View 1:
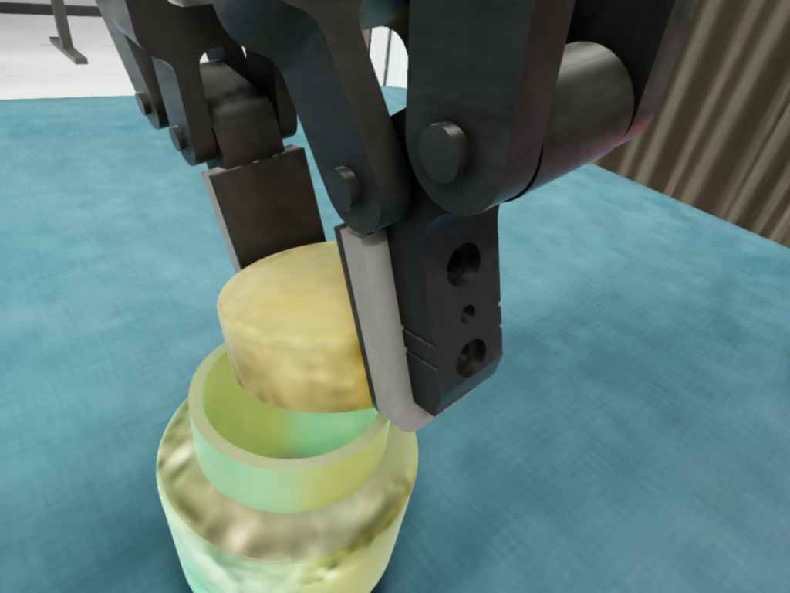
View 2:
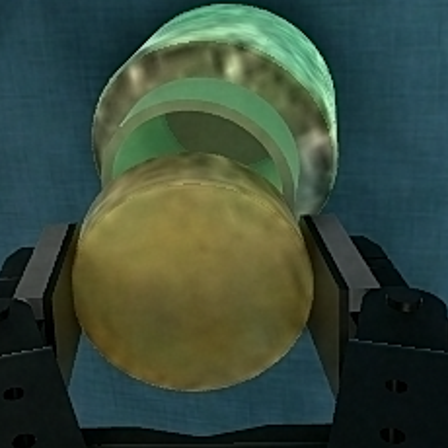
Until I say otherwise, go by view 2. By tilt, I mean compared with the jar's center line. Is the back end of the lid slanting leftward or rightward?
It slants rightward.

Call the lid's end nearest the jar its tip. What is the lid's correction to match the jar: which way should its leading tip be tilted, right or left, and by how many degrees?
Right, 11 degrees

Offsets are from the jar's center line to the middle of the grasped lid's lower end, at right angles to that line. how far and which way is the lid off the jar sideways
3.7 mm right

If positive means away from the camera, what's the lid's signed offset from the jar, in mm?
+10.9 mm

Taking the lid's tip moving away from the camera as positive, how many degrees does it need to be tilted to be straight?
-8°

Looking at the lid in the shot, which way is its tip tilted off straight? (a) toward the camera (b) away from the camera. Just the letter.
b
